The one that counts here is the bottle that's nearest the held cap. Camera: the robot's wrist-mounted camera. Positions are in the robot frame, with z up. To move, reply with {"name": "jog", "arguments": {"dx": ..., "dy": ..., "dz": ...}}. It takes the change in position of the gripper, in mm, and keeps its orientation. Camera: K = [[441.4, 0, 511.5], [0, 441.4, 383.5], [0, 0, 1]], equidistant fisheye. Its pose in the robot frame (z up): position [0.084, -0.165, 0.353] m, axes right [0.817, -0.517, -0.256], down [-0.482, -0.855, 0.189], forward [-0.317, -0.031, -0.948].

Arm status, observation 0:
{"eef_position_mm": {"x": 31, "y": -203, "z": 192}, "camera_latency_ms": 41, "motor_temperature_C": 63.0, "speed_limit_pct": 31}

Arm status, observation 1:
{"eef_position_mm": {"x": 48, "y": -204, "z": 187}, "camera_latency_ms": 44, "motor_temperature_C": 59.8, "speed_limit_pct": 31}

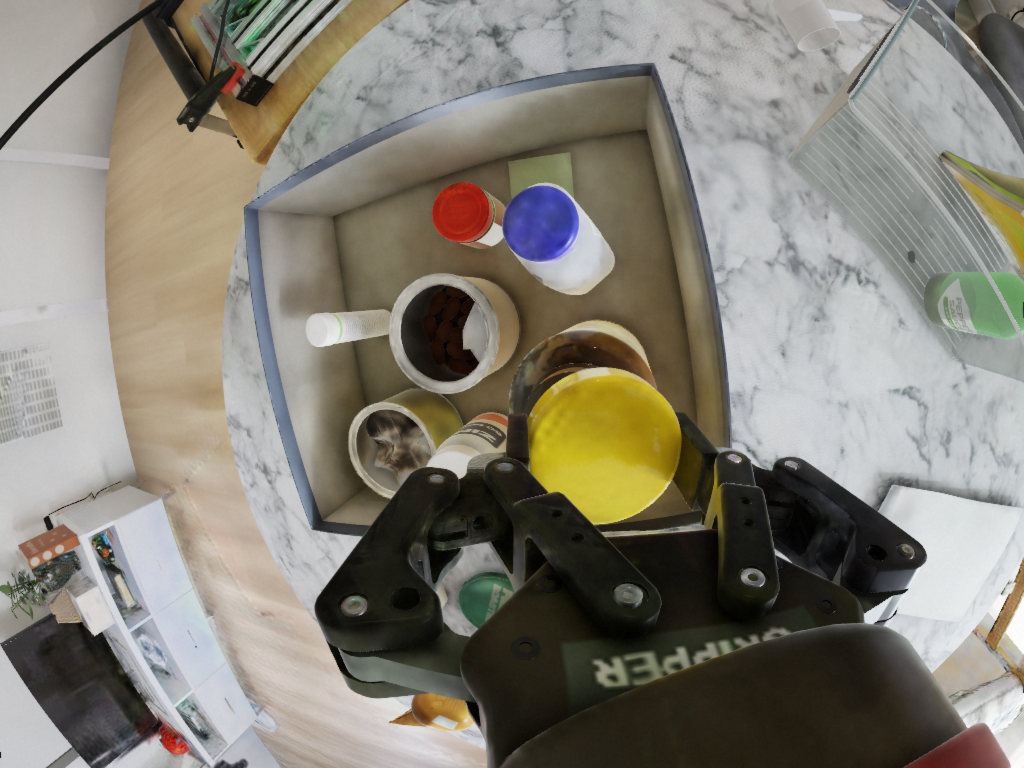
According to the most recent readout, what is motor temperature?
59.8 C

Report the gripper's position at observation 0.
{"x": 31, "y": -203, "z": 192}

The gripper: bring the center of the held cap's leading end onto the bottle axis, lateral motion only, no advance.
{"name": "jog", "arguments": {"dx": -14, "dy": 3, "dz": 0}}
